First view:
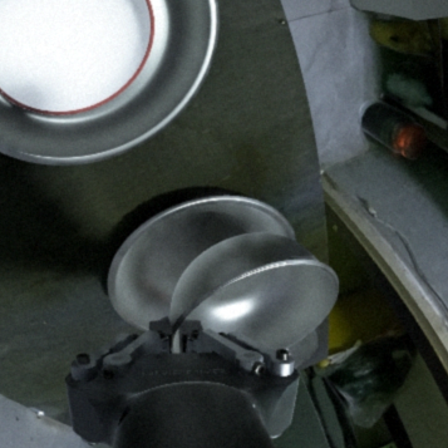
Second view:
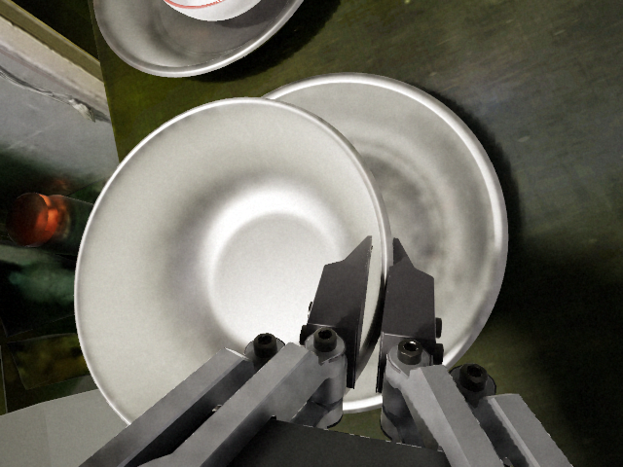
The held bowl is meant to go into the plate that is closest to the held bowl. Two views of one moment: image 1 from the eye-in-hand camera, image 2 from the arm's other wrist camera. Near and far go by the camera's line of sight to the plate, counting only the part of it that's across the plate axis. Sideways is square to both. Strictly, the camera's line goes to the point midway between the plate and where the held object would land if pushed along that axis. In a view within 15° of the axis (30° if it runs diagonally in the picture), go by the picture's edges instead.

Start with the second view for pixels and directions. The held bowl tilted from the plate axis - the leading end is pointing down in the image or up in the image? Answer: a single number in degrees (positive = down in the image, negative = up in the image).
+2
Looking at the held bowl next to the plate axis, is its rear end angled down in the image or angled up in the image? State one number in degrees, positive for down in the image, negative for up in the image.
-2
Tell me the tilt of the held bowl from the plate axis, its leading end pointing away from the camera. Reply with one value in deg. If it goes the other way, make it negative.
-3
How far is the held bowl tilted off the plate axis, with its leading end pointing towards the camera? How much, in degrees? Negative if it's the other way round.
+3
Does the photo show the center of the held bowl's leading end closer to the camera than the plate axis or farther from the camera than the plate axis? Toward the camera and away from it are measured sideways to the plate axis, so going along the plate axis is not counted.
farther
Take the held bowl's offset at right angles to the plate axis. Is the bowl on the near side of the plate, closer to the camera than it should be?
No
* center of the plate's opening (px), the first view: x=208, y=282
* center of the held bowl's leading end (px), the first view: x=234, y=272
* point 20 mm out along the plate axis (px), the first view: x=214, y=300
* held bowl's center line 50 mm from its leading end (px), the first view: x=258, y=325
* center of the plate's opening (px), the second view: x=320, y=232
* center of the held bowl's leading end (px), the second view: x=273, y=278
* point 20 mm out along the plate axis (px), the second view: x=306, y=225
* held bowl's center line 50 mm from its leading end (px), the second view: x=212, y=263
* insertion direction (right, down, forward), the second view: [0.31, 0.15, 0.94]
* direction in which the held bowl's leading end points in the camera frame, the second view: [0.34, 0.20, 0.92]
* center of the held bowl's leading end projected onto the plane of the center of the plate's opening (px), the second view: x=285, y=280
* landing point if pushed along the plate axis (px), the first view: x=228, y=259
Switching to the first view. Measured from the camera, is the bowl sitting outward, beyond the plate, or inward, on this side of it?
Inward
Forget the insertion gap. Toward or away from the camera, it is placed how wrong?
Too much toward the camera
